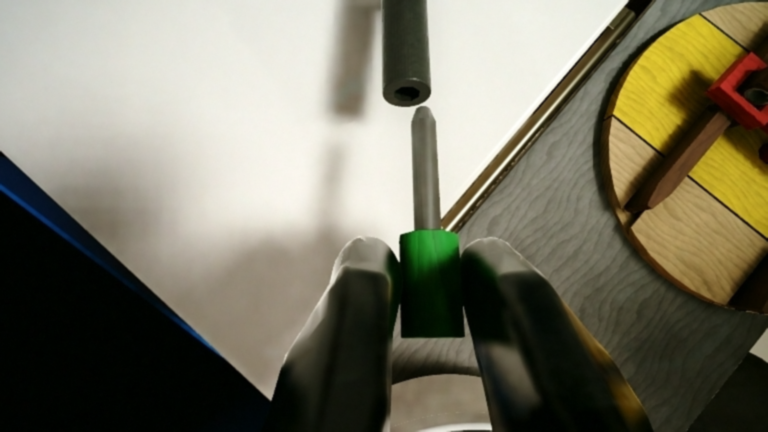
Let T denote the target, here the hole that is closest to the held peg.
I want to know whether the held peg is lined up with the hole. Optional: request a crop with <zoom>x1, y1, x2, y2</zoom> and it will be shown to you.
<zoom>310, 0, 530, 220</zoom>
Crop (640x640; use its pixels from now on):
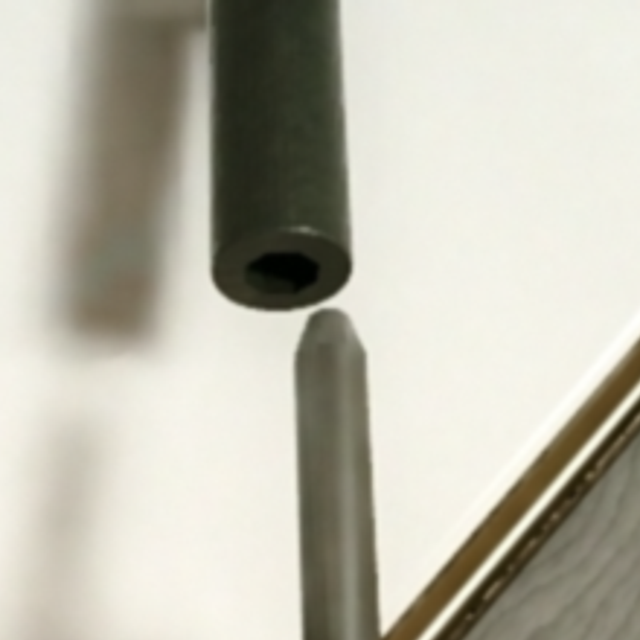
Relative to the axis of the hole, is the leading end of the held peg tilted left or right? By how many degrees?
0°
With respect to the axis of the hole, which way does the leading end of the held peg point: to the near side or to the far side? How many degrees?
far side, 1°
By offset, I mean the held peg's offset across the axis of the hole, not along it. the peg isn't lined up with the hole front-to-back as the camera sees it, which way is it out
forward, toward the camera
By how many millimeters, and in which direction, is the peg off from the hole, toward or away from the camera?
7.9 mm toward the camera
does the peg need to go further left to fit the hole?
yes
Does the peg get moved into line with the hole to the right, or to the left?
left
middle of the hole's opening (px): [281, 273]
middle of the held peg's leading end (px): [327, 317]
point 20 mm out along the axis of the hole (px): [286, 441]
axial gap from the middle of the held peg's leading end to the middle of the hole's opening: 10.4 mm
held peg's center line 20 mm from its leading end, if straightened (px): [335, 502]
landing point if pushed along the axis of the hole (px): [323, 227]
